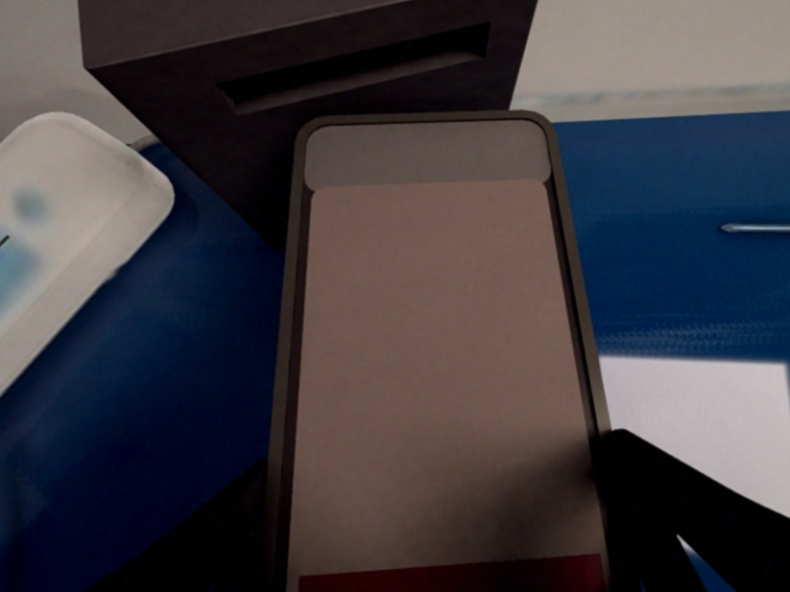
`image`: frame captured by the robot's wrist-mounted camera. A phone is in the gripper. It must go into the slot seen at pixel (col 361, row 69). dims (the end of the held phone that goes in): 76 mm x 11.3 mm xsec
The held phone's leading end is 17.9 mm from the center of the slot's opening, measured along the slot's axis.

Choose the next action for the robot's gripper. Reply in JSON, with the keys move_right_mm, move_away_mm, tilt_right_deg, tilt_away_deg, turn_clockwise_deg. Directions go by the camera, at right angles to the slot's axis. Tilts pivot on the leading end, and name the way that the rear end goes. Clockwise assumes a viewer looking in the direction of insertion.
{"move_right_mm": -13.7, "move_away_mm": -10.7, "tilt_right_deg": 13, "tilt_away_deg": 7, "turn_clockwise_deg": -1}
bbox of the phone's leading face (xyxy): [312, 109, 537, 139]
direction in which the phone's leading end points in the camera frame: [-0.06, -0.91, 0.40]
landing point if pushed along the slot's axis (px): (410, 78)
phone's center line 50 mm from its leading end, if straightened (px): (476, 274)
